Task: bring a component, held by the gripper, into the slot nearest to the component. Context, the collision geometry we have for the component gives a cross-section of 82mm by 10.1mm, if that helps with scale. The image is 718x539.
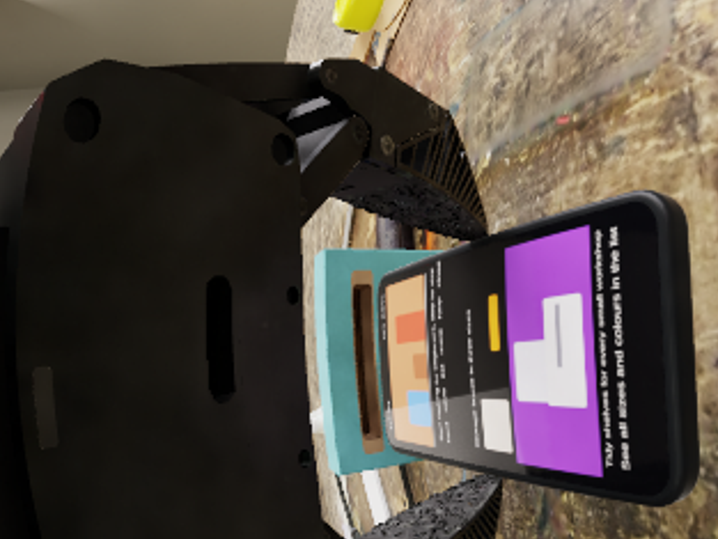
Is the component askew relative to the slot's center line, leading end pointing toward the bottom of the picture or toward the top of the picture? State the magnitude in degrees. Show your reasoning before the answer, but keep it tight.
Leading end at (387,363)
50 mm back along its center line: (437,360)
If it were straight, that would be at (427,363)
The difference has a component of 3.2 px toward the top of the picture
At about 2.54 px/mm, that's 3.2 / 2.54 = 1.3 mm
Its tail end leans asin(1.3 / 50) = 1° that way, so its leading end points toward the bottom of the picture
Answer: Down, 1 degree
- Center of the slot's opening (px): (365,362)
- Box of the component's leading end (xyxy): [376, 287, 401, 438]
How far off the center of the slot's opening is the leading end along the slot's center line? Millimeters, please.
Hard to tell from this far: roughly 20 to 51 mm. A closer look would help.
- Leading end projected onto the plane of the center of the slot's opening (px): (365,363)
